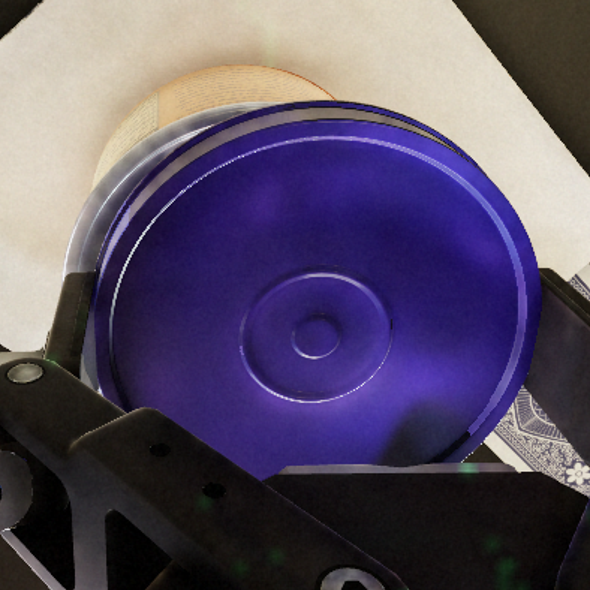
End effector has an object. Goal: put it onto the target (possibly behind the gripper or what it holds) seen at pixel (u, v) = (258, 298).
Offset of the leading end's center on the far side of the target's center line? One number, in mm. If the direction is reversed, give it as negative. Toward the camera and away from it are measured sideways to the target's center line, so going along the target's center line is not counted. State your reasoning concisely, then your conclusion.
Leading end at [306, 311], target at [258, 298]
Gap along the axis ≈ 12.5 mm
Pushed straight on, it lands at [296, 285]
Its miss has a component of 1.9 px towards the camera
Scale that way ≈ 4.07 px/mm
Offset = 1.9 / 4.07 = 0.5 mm
Answer: -0.5
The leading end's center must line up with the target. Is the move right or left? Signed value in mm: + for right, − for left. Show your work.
Leading end at [306, 311], target at [258, 298]
Gap along the axis ≈ 12.5 mm
Pushed straight on, it lands at [296, 285]
Its miss has a component of 40.1 px right
Scale that way ≈ 4.56 px/mm
Offset = 40.1 / 4.56 = 8.8 mm
Answer: -8.8
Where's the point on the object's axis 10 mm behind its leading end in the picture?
[315, 335]
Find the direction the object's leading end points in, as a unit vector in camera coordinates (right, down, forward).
[-0.03, -0.36, 0.93]
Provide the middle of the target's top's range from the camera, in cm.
17.2 cm
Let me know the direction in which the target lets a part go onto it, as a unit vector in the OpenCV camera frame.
[-0.02, -0.36, 0.93]
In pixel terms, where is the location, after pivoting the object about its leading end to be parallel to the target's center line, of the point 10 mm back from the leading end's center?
[315, 335]
